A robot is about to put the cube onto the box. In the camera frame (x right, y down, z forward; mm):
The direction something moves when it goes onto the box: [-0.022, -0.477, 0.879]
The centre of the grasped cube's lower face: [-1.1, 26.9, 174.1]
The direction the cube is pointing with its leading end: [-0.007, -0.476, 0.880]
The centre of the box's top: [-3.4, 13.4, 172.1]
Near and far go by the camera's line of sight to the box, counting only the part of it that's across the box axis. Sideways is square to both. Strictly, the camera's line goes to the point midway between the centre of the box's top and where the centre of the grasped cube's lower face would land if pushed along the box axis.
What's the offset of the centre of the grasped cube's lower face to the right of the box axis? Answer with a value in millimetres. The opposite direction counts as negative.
2.0
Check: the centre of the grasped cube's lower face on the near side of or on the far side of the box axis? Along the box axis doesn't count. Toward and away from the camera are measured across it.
Far side
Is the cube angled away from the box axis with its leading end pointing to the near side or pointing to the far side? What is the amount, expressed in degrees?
0°
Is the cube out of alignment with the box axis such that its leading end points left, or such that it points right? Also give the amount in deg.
Right, 1°
